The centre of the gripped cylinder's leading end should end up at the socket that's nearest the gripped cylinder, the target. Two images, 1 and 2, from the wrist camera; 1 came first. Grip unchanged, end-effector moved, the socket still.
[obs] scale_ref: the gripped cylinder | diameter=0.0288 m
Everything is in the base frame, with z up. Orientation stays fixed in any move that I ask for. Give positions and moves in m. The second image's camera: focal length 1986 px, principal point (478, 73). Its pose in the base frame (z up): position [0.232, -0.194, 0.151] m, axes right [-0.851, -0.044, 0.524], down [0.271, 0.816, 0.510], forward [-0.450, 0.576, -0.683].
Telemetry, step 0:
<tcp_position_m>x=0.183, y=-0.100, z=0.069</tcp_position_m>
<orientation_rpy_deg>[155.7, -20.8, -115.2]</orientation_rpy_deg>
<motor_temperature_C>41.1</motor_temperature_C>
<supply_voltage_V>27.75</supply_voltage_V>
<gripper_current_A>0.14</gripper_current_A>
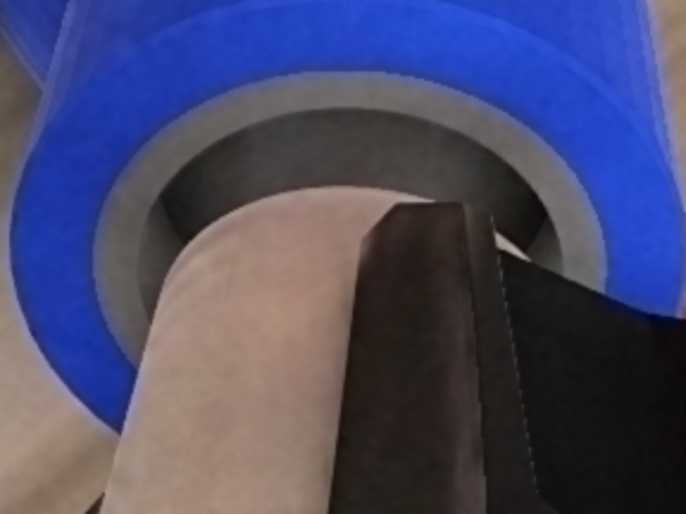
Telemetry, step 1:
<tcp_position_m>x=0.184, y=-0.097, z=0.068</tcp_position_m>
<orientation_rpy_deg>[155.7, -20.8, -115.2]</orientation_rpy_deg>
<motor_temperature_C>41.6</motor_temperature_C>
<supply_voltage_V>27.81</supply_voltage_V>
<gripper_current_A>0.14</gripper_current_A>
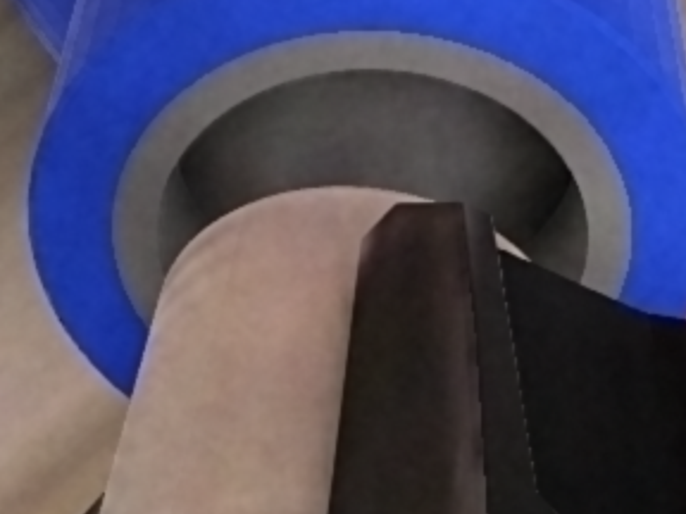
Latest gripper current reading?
0.14 A

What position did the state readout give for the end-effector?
x=0.184, y=-0.097, z=0.068

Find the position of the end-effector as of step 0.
x=0.183, y=-0.100, z=0.069
